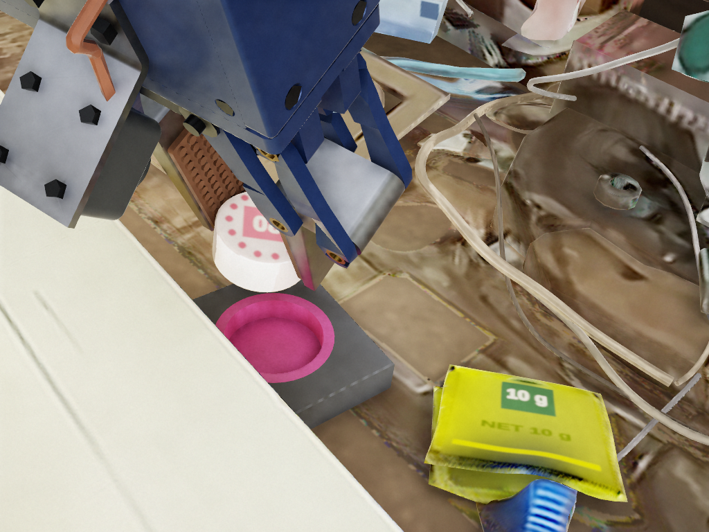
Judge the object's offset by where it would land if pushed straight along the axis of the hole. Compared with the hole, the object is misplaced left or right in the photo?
Left
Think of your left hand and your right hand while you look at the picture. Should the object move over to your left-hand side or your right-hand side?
It should move over to the right-hand side.
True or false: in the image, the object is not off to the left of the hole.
False
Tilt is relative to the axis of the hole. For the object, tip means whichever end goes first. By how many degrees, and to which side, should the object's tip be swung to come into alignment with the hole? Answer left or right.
7 degrees, right
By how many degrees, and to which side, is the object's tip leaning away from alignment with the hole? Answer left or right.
7 degrees, left
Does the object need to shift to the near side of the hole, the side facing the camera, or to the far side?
near
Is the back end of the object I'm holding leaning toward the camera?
Yes.
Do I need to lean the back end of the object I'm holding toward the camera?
No.
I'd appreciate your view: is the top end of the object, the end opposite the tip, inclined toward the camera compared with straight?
Yes
